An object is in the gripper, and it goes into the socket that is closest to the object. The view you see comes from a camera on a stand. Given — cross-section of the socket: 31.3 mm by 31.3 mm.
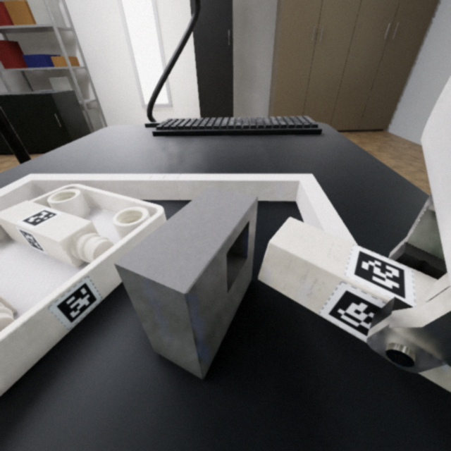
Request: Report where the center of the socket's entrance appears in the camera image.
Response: (238, 256)
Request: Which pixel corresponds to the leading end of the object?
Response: (273, 247)
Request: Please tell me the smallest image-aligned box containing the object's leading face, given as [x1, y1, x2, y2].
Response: [256, 215, 289, 279]
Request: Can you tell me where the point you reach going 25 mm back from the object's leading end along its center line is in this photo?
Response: (315, 268)
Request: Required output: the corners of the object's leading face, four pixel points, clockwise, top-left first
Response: (289, 215), (276, 251), (256, 279), (268, 241)
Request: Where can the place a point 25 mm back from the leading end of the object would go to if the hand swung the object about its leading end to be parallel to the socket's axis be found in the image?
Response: (318, 259)
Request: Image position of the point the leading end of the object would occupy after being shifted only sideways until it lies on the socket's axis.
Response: (266, 265)
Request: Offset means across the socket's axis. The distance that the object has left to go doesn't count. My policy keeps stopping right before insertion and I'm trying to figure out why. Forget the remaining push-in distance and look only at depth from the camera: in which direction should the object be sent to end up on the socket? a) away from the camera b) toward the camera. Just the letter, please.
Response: b
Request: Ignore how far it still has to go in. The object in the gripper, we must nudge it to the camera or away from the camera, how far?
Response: To the camera, 8.8 mm.
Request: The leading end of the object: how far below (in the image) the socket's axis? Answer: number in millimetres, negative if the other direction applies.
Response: -10.8
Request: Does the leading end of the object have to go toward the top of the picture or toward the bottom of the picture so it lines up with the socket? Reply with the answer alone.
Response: down
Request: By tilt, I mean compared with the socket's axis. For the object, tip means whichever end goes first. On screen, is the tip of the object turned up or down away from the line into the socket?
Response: up
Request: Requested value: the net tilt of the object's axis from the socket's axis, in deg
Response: 11
